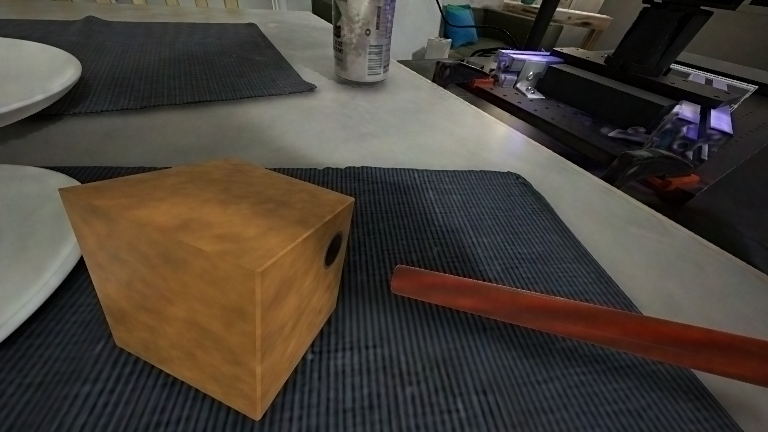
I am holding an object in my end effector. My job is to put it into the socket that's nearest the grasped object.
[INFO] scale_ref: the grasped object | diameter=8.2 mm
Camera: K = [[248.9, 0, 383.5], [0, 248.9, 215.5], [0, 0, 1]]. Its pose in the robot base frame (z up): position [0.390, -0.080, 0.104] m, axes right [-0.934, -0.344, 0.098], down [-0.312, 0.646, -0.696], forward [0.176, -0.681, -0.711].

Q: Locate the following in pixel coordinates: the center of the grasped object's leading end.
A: x=395, y=278

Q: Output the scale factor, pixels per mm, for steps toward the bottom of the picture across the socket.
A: 3.3

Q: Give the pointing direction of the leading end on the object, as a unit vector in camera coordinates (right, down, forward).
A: [-0.92, -0.12, 0.37]

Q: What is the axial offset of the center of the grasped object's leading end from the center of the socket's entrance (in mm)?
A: 21.2 mm

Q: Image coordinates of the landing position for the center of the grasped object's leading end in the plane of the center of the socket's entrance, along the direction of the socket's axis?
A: x=330, y=253

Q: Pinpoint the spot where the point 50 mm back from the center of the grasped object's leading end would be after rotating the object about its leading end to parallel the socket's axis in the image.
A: x=581, y=348

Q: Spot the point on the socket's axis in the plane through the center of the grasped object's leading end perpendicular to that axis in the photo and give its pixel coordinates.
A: x=397, y=273

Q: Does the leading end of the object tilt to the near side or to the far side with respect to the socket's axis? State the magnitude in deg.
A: far side, 13 degrees

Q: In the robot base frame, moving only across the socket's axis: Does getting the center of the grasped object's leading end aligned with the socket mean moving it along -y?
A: yes

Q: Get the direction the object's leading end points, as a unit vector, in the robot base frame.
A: [0.96, -0.01, -0.26]

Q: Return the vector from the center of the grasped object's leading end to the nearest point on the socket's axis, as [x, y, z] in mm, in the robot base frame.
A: [0.0, -2.2, -0.8]

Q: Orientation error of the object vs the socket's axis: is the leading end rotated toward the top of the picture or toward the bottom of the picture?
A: down

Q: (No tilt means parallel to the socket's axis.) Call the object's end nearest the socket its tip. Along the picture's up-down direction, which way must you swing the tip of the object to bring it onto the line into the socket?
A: Upward

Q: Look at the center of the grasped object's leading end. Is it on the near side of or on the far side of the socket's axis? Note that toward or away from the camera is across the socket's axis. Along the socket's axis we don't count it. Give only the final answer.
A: near side

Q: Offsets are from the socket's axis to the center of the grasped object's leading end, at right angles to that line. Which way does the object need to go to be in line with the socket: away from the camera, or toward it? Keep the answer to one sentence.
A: It needs to go away from the camera.

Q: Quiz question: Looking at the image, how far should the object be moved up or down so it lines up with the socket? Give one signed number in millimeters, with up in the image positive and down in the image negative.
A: +1.4 mm

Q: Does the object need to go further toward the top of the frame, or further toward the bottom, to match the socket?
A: Further toward the top

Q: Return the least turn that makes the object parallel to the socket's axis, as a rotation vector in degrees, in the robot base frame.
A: [0, -15, 1]
